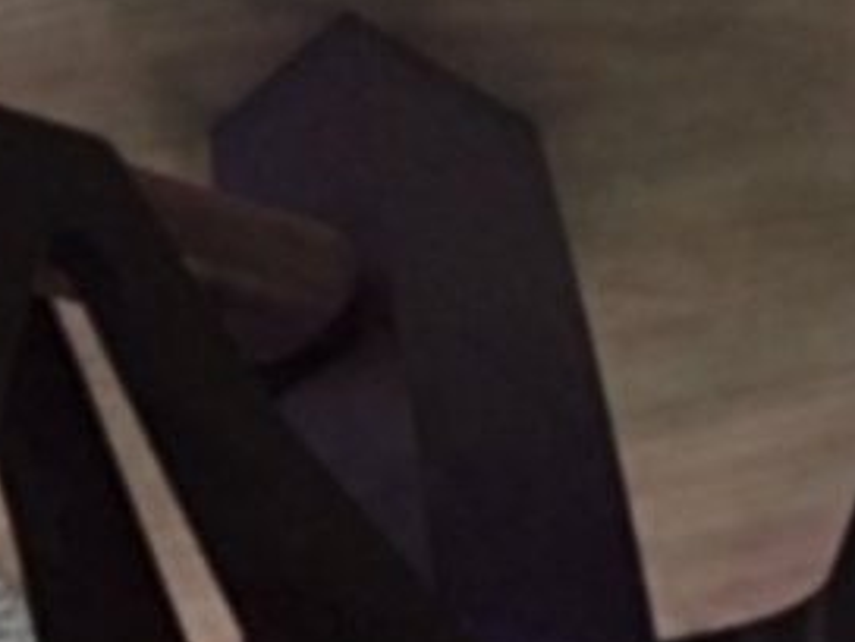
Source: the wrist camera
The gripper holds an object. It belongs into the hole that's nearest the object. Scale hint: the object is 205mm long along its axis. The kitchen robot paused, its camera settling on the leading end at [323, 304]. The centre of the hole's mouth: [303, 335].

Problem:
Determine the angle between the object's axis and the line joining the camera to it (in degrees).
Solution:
56
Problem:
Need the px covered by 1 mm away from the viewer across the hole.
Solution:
5.3
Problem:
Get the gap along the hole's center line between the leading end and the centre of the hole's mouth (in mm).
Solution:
2
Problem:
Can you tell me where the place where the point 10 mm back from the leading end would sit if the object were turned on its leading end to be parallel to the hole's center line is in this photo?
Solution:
[254, 274]
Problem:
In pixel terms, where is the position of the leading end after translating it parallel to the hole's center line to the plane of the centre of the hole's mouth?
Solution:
[334, 309]
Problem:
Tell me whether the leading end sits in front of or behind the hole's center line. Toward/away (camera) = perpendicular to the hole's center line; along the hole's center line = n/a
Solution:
in front
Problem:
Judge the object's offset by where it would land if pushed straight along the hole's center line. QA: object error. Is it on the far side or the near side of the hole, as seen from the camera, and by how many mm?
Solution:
Near side, 3 mm
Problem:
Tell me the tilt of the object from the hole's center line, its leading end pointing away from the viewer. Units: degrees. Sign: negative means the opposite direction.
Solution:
-4
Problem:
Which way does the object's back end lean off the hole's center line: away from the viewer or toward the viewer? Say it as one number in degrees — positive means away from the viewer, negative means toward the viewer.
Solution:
4
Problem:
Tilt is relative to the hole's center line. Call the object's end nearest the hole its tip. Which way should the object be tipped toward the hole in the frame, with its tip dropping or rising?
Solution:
dropping
